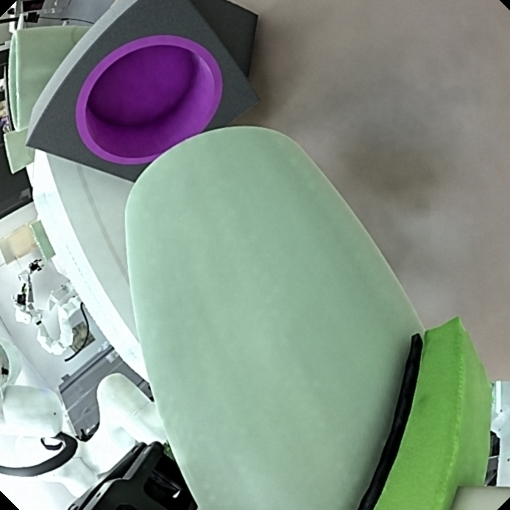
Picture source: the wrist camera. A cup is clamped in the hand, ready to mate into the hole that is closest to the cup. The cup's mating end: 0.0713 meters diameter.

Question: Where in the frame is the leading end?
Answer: (220, 202)

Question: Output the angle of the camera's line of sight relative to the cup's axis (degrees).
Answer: 55°

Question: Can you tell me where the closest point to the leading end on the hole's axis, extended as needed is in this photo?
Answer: (208, 213)

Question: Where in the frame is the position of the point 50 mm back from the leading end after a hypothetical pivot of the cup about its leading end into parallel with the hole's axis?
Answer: (296, 330)

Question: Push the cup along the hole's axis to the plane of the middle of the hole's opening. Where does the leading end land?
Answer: (160, 98)

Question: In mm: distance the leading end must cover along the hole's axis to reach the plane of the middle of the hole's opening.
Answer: 74.7 mm

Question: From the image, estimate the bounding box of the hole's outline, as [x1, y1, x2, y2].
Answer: [85, 44, 214, 158]

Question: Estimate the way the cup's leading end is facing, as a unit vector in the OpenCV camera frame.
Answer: [-0.38, -0.86, 0.34]

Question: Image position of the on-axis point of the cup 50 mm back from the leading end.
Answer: (278, 340)

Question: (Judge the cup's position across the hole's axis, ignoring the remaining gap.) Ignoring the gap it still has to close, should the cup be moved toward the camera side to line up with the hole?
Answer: No

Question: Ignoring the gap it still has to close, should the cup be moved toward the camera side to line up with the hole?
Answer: No

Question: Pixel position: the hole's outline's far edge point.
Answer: (174, 146)

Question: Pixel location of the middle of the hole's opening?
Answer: (152, 107)

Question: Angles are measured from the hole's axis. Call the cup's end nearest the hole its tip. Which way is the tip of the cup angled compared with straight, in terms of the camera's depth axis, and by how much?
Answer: Away from the camera, 6°

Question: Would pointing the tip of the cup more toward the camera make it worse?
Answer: No

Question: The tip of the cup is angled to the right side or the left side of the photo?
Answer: It is angled to the right side.

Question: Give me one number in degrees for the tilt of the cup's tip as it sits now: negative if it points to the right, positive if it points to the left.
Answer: -7°

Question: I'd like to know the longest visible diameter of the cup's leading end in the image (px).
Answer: 188 px

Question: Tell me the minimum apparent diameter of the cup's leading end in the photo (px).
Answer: 114 px
